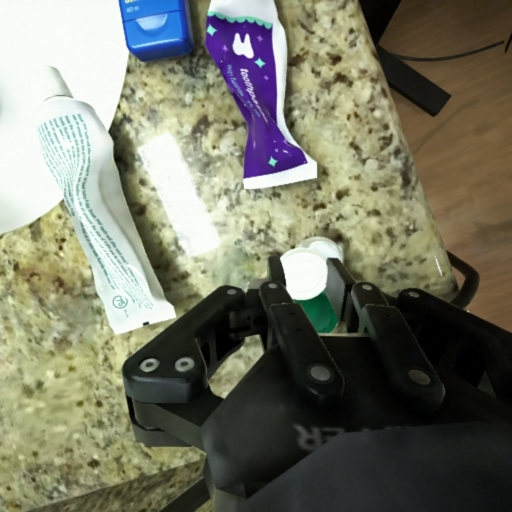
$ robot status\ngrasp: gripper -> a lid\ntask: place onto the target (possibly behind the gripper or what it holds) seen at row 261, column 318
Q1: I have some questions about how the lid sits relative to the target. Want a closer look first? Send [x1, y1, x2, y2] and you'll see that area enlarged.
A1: [240, 190, 400, 350]
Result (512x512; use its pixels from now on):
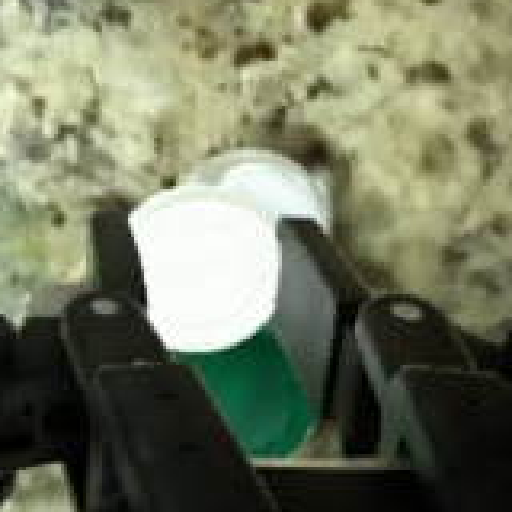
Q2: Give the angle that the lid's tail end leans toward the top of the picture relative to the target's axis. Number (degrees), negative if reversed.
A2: -11
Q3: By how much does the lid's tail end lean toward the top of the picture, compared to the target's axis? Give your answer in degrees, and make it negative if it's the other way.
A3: -11
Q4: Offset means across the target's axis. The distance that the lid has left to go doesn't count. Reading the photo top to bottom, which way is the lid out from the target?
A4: Toward the bottom
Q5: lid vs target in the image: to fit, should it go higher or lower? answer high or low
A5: high
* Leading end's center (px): x=195, y=262
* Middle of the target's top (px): x=252, y=229
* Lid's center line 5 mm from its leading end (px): x=199, y=273
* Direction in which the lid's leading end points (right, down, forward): [0.00, -0.36, 0.93]
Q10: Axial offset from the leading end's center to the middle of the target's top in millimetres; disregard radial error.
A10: Can't tell exactly when looking along the axis: about 0 to 16 mm. A side view would help.
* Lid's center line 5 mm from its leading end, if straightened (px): x=196, y=268
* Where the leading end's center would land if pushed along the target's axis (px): x=192, y=250
